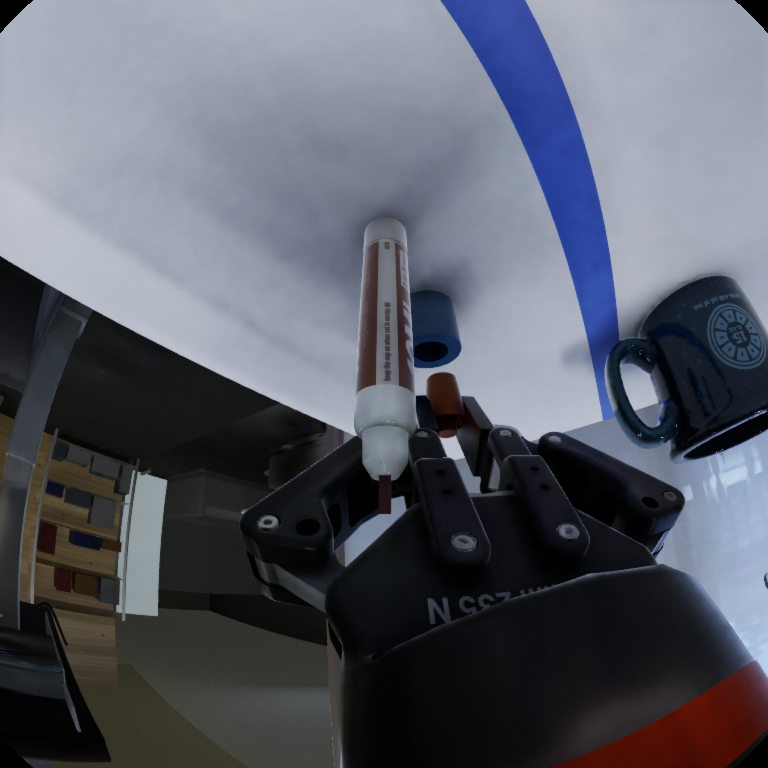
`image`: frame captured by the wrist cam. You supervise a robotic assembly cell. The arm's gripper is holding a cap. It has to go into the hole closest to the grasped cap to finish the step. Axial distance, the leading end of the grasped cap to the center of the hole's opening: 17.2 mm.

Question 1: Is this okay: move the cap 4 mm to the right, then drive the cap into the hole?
No. That move goes the wrong way. Swing the cap's rear end 5 deg further from the camera, pivoting on its leading end. Shift the cap 4 mm to the left. Then push it straight in.
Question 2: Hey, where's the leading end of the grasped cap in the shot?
(441, 380)
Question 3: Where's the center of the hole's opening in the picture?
(429, 352)
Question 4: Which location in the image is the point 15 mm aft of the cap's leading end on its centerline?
(444, 407)
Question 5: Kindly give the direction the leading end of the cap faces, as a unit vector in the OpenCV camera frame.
[-0.01, -0.84, 0.54]
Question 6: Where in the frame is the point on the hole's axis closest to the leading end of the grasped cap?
(433, 381)
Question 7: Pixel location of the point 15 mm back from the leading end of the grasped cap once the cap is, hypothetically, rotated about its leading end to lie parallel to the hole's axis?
(444, 409)
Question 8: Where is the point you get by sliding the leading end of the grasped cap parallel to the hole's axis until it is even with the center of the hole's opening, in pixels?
(437, 350)
